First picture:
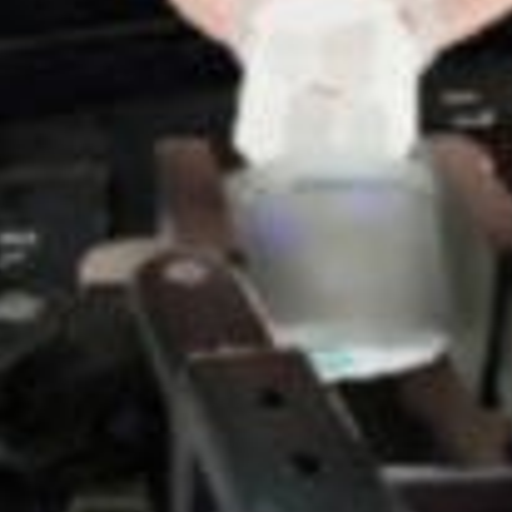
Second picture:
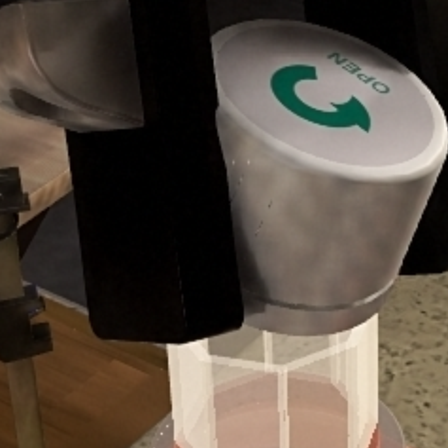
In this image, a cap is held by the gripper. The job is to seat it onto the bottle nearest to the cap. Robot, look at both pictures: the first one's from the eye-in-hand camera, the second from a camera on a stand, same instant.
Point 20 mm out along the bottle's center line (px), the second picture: (268, 167)
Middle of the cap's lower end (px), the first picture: (317, 192)
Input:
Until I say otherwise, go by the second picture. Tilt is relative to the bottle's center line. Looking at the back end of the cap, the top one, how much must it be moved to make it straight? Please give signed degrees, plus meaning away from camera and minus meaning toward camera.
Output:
+7°
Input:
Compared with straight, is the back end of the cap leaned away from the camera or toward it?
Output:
Toward the camera
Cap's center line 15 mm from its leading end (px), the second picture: (306, 147)
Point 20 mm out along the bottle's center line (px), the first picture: (315, 254)
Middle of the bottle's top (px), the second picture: (271, 306)
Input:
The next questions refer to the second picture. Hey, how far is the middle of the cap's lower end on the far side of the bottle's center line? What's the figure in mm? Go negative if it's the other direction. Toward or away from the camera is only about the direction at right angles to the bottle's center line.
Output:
-0.2
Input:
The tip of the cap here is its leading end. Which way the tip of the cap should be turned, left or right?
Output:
It should be turned to the right.
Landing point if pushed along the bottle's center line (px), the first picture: (321, 141)
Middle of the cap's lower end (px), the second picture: (269, 243)
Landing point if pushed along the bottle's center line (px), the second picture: (270, 307)
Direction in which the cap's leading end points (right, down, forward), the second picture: [-0.34, 0.80, 0.50]
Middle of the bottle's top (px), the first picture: (322, 141)
